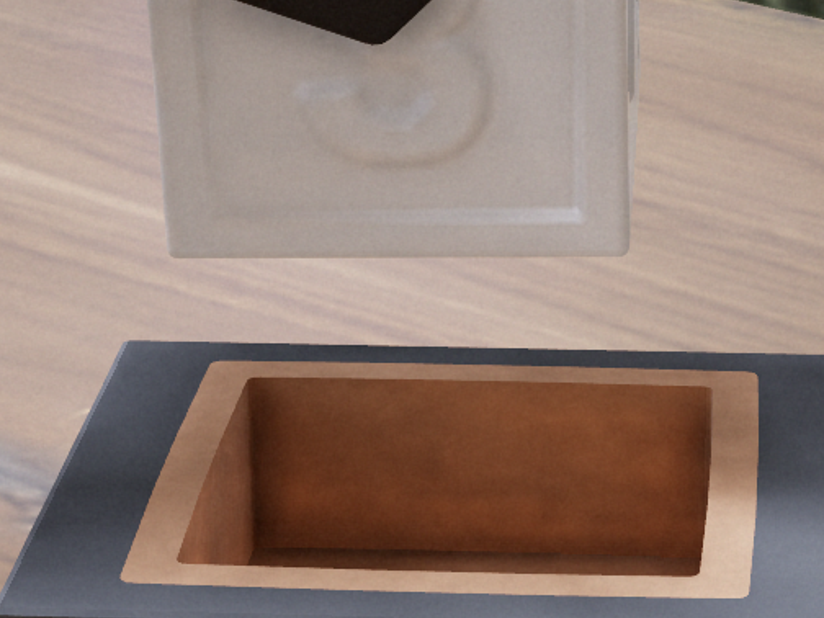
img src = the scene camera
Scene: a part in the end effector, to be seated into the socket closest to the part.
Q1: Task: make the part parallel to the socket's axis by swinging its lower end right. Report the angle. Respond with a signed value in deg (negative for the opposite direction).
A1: -1.4
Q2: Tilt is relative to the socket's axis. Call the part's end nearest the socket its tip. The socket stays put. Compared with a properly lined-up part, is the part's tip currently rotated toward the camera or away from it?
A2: The tip is rotated 6.4° away from the camera.
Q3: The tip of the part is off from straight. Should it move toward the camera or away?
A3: toward
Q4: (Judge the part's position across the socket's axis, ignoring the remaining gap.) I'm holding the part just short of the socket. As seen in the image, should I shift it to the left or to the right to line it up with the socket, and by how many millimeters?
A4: To the right, 5 mm
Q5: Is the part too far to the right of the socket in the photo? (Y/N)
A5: N
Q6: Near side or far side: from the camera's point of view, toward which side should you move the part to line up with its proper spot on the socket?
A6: Near side
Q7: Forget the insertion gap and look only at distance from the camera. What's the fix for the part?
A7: Move it toward the camera.
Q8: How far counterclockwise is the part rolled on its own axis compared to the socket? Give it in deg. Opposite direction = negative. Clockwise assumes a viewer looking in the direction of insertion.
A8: 1.1
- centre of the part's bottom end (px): [414, 168]
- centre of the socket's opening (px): [458, 470]
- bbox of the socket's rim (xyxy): [171, 375, 715, 578]
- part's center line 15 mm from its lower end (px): [409, 47]
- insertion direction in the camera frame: [0.01, 0.92, 0.38]
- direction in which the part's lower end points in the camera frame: [0.03, 0.88, 0.48]
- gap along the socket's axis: 31 mm
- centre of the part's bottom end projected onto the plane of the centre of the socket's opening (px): [418, 421]
